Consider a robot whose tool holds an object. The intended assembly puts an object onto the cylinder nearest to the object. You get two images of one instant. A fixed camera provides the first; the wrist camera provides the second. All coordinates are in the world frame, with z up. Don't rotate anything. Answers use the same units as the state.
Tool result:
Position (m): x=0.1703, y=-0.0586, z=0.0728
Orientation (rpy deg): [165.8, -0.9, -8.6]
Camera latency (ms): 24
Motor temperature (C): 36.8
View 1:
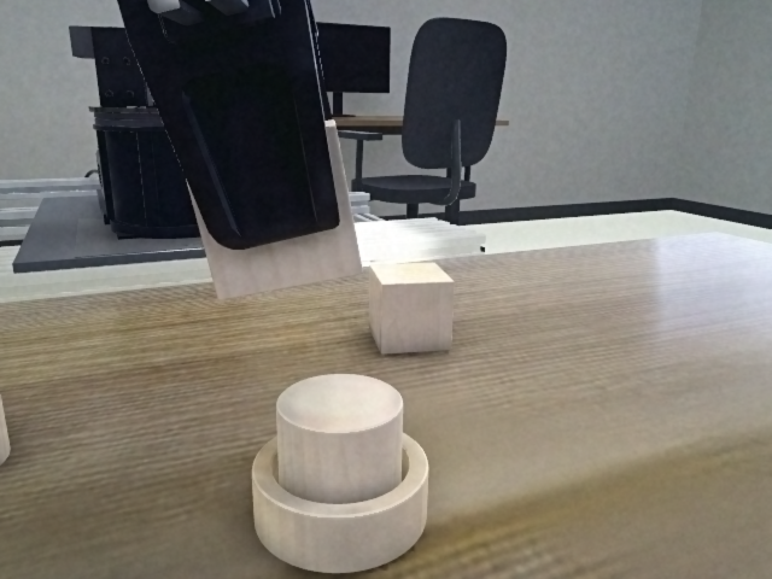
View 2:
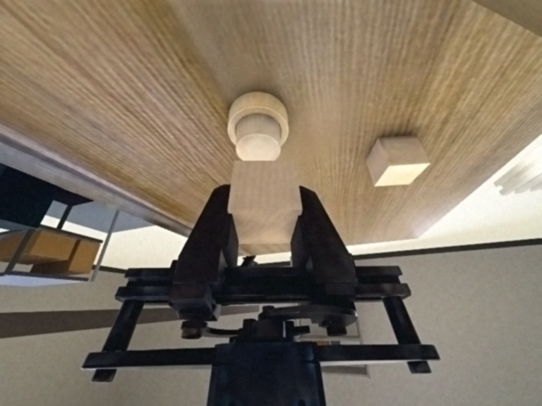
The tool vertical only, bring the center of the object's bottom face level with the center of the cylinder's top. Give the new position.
x=0.1703, y=-0.0586, z=0.0425
